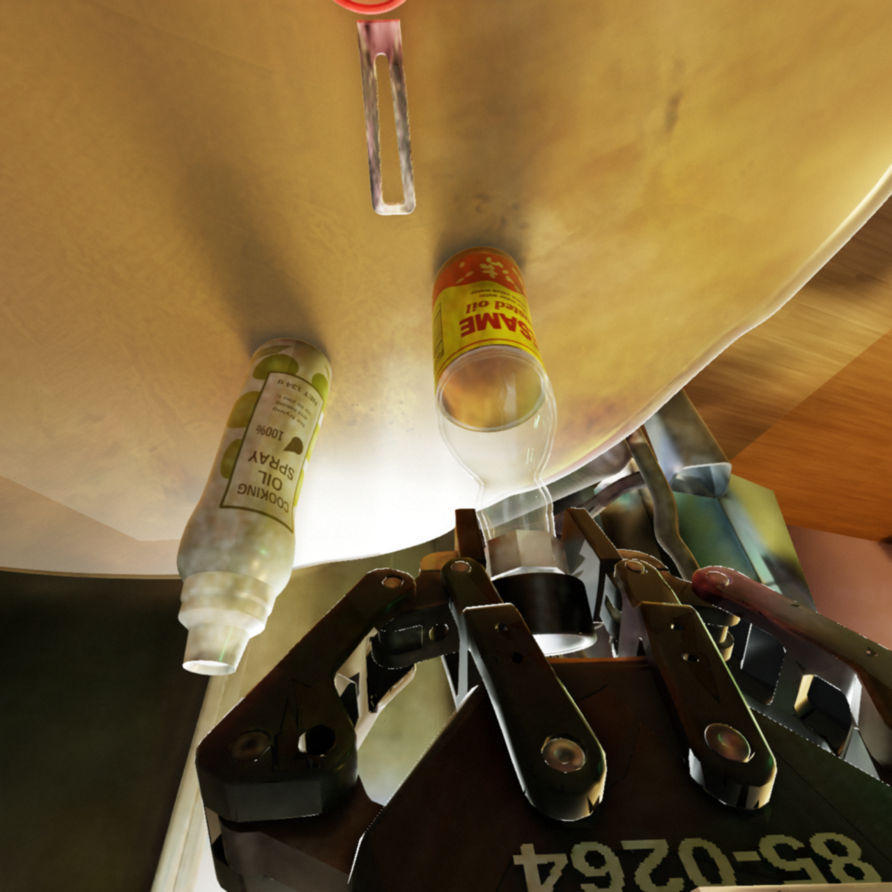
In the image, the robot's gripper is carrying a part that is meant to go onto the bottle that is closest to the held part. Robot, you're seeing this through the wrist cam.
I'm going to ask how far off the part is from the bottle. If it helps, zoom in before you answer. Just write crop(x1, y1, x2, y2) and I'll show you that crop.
crop(430, 500, 630, 700)
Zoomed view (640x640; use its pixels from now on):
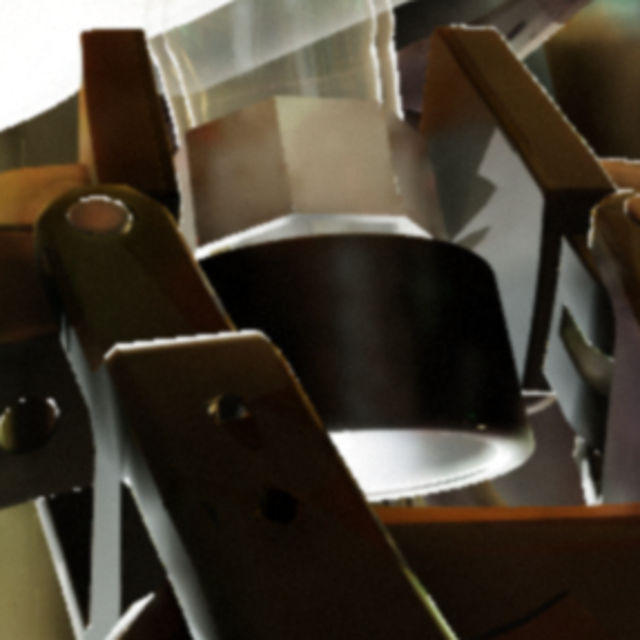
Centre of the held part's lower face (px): (315, 289)
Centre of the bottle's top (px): (314, 275)
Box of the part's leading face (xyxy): [140, 227, 492, 339]
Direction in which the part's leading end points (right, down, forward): [-0.04, -0.82, 0.57]
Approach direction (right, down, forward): [-0.04, -0.75, 0.66]
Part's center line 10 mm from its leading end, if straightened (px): (331, 389)
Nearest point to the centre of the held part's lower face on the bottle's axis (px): (324, 335)
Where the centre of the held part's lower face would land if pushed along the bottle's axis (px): (305, 227)
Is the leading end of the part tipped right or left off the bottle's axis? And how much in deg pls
1° right
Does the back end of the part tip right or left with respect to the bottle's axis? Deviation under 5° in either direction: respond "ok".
ok
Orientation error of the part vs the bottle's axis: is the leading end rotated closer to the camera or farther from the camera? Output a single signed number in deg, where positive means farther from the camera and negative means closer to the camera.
-7
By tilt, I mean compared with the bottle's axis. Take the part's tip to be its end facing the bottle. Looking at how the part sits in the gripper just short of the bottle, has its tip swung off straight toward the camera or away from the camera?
Its tip has swung 7° toward the camera.
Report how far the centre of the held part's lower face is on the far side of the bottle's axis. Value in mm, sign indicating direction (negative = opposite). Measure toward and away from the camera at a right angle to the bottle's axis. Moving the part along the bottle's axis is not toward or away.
-11.8
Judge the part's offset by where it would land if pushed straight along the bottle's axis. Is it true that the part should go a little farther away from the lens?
Yes
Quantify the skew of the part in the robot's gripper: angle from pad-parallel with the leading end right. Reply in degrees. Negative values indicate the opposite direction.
-1
